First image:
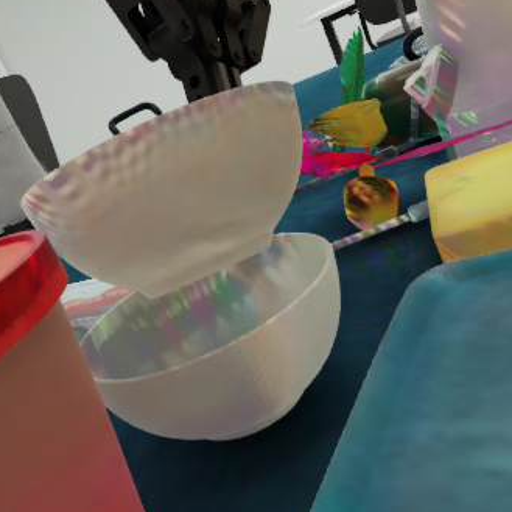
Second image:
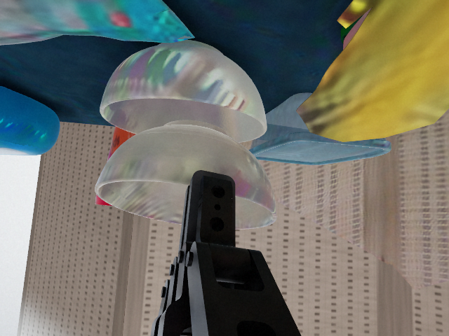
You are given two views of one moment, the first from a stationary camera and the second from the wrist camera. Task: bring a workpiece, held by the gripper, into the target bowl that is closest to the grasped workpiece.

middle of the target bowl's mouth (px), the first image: (198, 299)
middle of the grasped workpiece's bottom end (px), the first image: (211, 273)
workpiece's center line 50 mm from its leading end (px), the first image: (160, 164)
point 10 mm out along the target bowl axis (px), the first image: (188, 279)
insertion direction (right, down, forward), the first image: [0.41, 0.86, 0.31]
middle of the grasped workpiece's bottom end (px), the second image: (199, 139)
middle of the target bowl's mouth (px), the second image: (186, 126)
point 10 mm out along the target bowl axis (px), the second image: (185, 139)
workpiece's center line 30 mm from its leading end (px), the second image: (192, 175)
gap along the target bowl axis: 9.4 mm
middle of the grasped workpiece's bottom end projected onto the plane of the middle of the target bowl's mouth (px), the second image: (200, 127)
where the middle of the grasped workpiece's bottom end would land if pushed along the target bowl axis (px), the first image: (220, 292)

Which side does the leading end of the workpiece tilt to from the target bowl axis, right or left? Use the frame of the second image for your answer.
right

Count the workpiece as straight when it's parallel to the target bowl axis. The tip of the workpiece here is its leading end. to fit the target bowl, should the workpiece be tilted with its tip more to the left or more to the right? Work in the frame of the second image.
left

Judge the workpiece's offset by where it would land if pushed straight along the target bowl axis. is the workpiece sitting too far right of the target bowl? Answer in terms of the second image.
yes

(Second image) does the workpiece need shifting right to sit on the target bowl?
no

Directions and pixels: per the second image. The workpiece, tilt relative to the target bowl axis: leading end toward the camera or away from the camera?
away

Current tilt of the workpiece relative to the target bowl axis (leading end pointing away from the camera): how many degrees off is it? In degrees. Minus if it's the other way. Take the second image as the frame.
15
